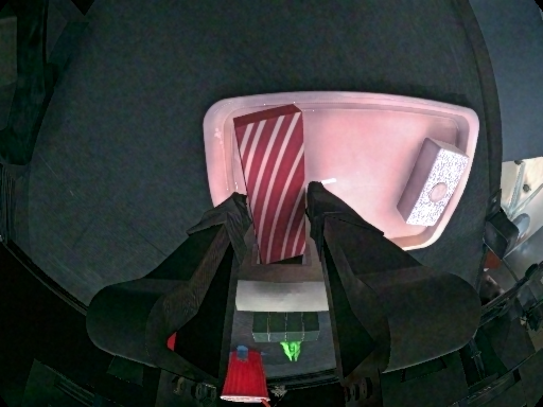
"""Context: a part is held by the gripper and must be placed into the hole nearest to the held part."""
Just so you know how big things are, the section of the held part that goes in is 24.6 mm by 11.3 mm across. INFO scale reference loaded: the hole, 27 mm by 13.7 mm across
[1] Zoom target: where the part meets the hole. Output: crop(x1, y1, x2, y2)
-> crop(180, 70, 380, 270)
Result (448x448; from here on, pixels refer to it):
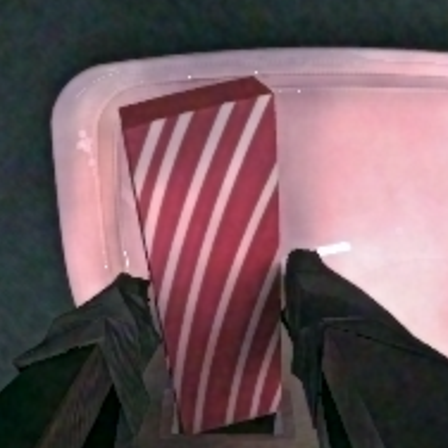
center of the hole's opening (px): (227, 413)
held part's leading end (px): (227, 407)
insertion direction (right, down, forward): [0.00, 0.81, 0.59]
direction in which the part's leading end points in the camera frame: [0.11, 0.78, 0.61]
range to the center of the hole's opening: 13.0 cm
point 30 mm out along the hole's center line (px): (231, 320)
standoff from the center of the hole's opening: 1.9 mm
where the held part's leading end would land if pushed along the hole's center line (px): (227, 412)
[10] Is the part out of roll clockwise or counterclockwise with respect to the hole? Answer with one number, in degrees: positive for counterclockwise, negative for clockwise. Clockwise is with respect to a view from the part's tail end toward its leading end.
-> 15
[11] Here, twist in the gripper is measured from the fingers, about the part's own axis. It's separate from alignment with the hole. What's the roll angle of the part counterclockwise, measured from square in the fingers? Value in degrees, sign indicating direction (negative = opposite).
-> 15
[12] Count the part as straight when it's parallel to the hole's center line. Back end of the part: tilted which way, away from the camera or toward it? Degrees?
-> Toward the camera, 2°
